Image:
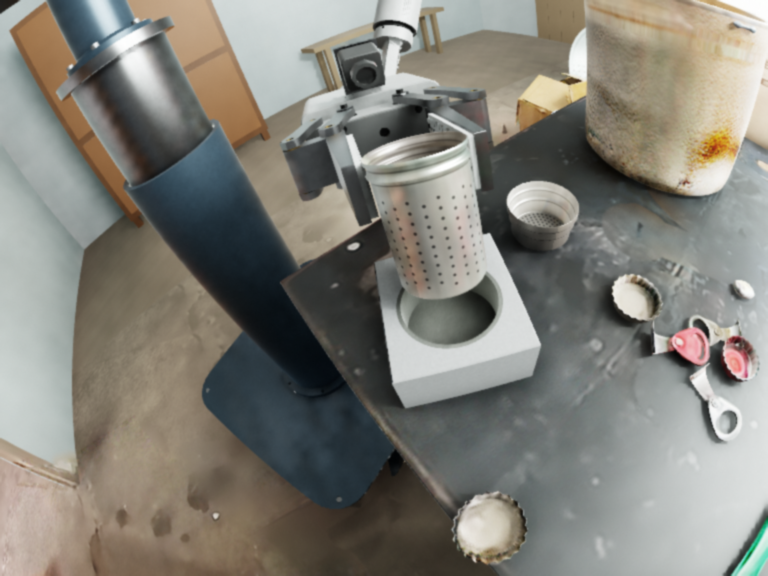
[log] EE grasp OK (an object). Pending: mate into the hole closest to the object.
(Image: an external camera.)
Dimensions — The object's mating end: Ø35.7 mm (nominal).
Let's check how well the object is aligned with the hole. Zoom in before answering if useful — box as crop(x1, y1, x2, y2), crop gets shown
crop(260, 130, 540, 410)
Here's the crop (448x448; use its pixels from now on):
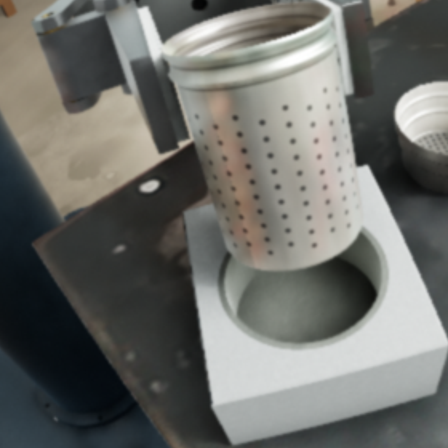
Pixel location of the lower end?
(294, 230)
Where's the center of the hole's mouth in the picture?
(302, 273)
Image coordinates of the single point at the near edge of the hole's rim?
(312, 342)
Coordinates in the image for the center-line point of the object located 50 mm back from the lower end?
(249, 42)
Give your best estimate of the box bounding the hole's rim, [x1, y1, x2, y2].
[224, 214, 382, 343]
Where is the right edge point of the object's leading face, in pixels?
(362, 217)
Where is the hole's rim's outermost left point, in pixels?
(224, 285)
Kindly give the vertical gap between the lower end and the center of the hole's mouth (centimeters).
0.83 cm
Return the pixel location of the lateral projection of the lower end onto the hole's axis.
(299, 253)
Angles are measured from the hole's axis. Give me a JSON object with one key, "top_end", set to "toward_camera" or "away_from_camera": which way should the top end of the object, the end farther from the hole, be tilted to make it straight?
{"top_end": "toward_camera"}
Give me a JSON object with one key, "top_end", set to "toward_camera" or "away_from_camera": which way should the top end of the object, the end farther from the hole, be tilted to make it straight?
{"top_end": "toward_camera"}
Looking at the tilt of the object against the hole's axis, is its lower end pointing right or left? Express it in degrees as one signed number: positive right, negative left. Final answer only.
+3
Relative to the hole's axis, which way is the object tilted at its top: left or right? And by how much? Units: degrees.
left, 3 degrees
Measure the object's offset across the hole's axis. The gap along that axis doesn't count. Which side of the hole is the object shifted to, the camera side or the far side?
The far side, 7.7 mm.
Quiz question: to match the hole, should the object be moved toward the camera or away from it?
Toward it
